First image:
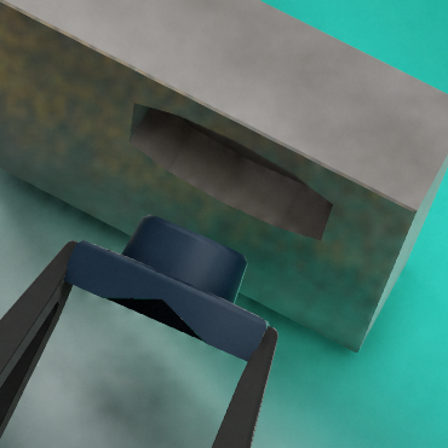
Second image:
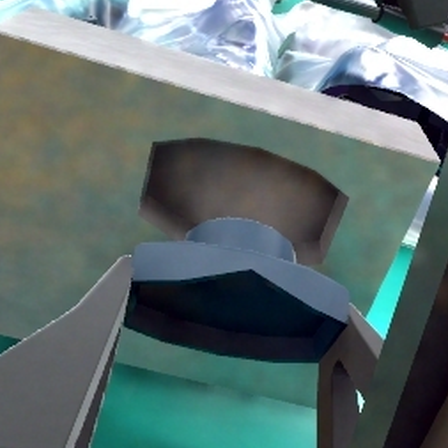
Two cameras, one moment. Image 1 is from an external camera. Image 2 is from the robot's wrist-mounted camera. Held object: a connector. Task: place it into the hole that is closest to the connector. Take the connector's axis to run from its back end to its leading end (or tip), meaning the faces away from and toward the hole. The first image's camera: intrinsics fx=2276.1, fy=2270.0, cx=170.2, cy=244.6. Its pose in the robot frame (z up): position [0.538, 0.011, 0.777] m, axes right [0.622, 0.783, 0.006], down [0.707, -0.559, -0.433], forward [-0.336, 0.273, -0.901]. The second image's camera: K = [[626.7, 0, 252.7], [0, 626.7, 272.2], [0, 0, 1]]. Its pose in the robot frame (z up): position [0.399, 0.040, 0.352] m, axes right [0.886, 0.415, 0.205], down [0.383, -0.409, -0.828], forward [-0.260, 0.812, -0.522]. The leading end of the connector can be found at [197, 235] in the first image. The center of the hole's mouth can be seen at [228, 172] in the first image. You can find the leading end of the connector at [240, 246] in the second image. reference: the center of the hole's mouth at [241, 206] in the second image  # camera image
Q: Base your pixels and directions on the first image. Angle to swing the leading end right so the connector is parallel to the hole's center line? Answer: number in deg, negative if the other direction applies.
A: +7
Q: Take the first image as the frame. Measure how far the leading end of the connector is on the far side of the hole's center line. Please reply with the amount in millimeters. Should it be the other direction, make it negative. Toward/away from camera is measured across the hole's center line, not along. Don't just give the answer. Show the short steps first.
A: The first image: leading end at [197, 235], hole at [228, 172]
The second image: leading end at [240, 246], hole at [241, 206]
Let g be the gap along the axis, d the offset away from the first image's camera, and s the offset to the right in the first image
s ≈ 1.3 mm
In the first image it looks 17.2 mm out along the axis: 0.91 g + 0.42 d = 17.2
In the second image it looks 10.1 mm out along the axis: 0.44 g + 0.85 d + 0.28 s = 10.1
Solving: g = 17.9 mm, d = 2.2 mm
Final answer: +2.2
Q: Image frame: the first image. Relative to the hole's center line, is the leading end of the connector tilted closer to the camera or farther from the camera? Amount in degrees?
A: 21 degrees closer
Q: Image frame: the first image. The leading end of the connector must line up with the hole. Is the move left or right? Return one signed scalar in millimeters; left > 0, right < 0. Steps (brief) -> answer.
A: Leading end at [197, 235], hole at [228, 172]
Gap along the axis ≈ 17.9 mm
Pushed straight in, it lands at [231, 178]
Its miss has a component of 5.0 px right
Scale that way ≈ 4.02 px/mm
Offset = 5.0 / 4.02 = 1.2 mm
Final answer: +1.2
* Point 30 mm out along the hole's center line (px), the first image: [171, 268]
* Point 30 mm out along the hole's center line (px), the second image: [236, 262]
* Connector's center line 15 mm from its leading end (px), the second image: [235, 295]
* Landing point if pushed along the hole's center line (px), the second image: [243, 214]
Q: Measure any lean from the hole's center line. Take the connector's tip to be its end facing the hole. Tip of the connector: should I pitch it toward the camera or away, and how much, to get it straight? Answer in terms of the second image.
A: Away, 22°
